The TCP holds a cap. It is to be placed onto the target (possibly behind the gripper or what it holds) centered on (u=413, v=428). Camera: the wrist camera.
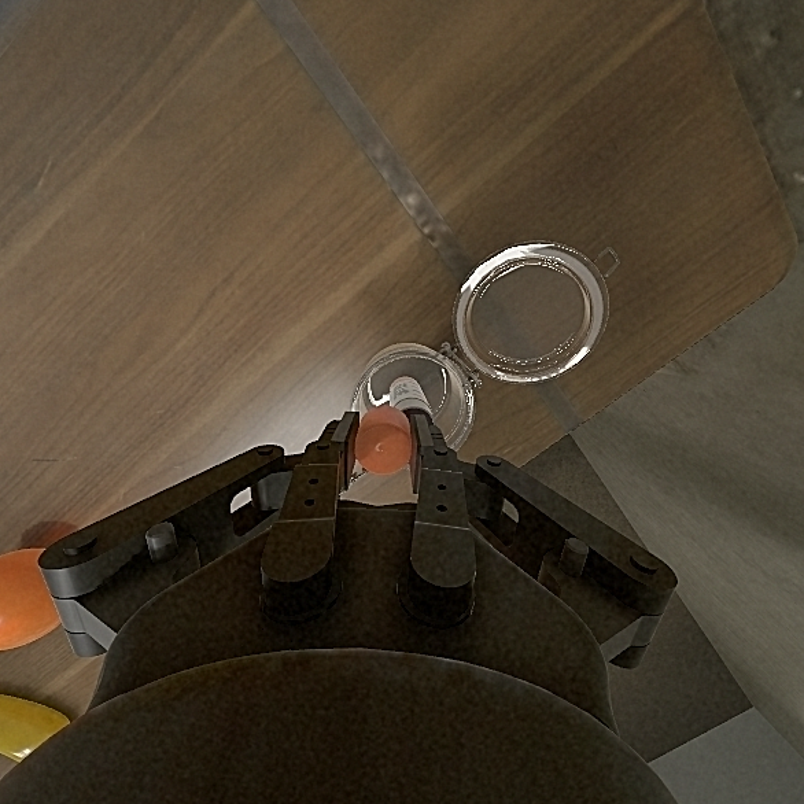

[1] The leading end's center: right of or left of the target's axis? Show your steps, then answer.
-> Leading end at [384, 429], target at [413, 428]
Gap along the axis ≈ 5.3 mm
Pushed straight on, it lands at [384, 426]
Its miss has a component of 28.2 px left
Scale that way ≈ 1.81 px/mm
Offset = 28.2 / 1.81 = 15.6 mm
Final answer: left
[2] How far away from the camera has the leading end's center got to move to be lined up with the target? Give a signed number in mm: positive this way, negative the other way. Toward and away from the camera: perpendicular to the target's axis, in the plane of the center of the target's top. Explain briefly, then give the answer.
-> Leading end at [384, 429], target at [413, 428]
Gap along the axis ≈ 5.3 mm
Pushed straight on, it lands at [384, 426]
Its miss has a component of 4.6 px toward the camera
Scale that way ≈ 1.72 px/mm
Offset = 4.6 / 1.72 = 2.7 mm
Final answer: 2.7
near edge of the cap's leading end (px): [382, 405]
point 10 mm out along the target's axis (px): [414, 434]
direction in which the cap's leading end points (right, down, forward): [-0.02, -0.32, 0.95]
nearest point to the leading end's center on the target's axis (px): [414, 431]
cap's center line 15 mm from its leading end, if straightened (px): [384, 439]
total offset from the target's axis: 15.8 mm
